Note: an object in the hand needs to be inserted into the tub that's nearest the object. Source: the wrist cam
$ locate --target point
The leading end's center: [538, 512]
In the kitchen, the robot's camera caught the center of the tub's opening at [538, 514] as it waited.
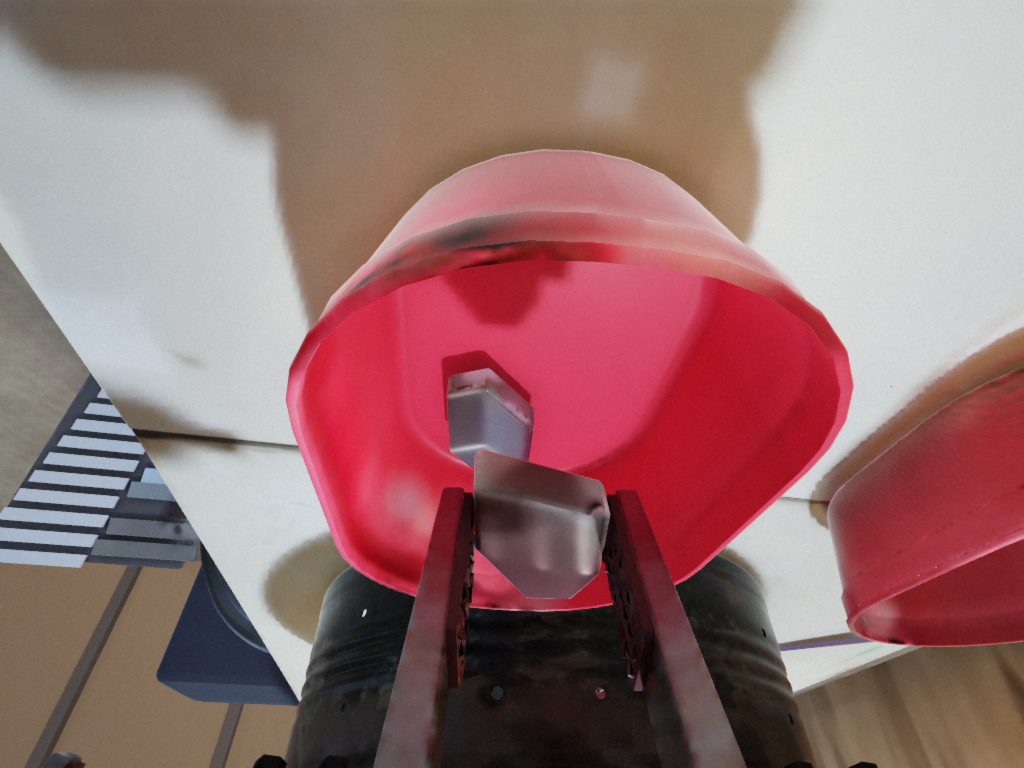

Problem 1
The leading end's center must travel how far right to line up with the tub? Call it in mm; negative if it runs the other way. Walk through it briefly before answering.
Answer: Leading end at [538, 512], tub at [538, 514]
Gap along the axis ≈ 10.7 mm
Pushed straight in, it lands at [537, 477]
Its miss has a component of 0.3 px left
Scale that way ≈ 3.39 px/mm
Offset = 0.3 / 3.39 = 0.1 mm
Answer: +0.1
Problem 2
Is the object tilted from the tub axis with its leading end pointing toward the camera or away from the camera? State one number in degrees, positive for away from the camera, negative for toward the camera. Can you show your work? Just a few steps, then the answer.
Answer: Leading end at [538, 512]
10 mm back along its center line: [539, 545]
If it were straight, that would be at [539, 549]
The difference has a component of 3.1 px toward the camera
At about 1.61 px/mm, that's 3.1 / 1.61 = 1.9 mm
Its back end leans asin(1.9 / 10) = 11° that way, so its leading end points away from the camera
Answer: +11
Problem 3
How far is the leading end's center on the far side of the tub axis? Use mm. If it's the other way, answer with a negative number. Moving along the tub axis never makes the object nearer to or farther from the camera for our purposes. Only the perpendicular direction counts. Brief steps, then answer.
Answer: Leading end at [538, 512], tub at [538, 514]
Gap along the axis ≈ 10.7 mm
Pushed straight in, it lands at [537, 477]
Its miss has a component of 37.1 px toward the camera
Scale that way ≈ 1.62 px/mm
Offset = 37.1 / 1.62 = 22.9 mm
Answer: -22.9
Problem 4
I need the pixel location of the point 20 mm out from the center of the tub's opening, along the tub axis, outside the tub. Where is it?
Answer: [540, 579]
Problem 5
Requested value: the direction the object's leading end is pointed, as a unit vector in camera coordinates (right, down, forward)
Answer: [0.02, -0.62, 0.78]
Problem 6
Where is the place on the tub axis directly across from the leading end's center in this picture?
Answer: [539, 547]
